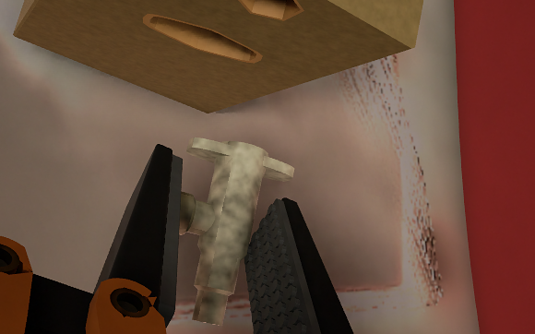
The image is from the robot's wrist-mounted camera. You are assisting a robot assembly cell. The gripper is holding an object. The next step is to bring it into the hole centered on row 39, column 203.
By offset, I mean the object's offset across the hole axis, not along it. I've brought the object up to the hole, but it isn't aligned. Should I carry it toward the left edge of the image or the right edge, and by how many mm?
The left edge, 19.4 mm

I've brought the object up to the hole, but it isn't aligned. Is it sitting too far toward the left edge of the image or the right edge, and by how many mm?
The right edge, 19.4 mm

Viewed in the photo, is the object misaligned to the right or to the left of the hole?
Right

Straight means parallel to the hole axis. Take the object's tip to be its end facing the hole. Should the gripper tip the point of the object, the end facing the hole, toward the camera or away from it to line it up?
Toward the camera
